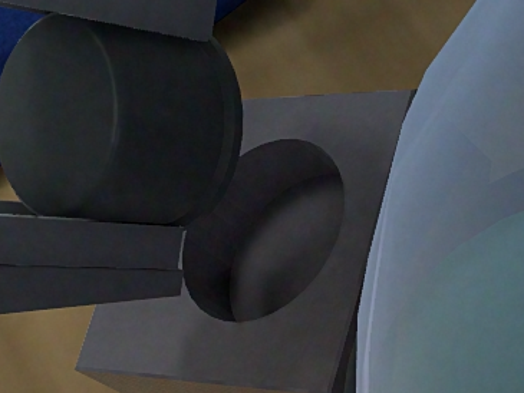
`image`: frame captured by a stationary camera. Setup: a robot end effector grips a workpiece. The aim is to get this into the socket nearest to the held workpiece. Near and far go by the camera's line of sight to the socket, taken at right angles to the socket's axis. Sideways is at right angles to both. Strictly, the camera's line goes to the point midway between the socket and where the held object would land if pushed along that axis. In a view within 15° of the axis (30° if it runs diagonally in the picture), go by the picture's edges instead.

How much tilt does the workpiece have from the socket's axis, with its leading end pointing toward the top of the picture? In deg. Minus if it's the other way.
22
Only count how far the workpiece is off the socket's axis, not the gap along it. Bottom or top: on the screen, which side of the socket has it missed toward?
top
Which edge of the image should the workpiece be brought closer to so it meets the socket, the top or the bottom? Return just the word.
bottom
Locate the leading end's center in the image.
[167, 128]
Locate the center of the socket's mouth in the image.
[260, 228]
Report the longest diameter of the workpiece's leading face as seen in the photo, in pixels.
215 px
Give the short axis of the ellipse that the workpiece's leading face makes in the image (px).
144 px
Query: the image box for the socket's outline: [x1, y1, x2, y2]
[182, 139, 344, 322]
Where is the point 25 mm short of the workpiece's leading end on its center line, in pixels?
[55, 115]
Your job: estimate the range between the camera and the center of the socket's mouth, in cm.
28.3 cm
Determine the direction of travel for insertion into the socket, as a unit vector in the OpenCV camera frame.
[0.55, 0.36, 0.75]
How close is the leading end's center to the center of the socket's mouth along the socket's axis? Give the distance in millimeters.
32 mm
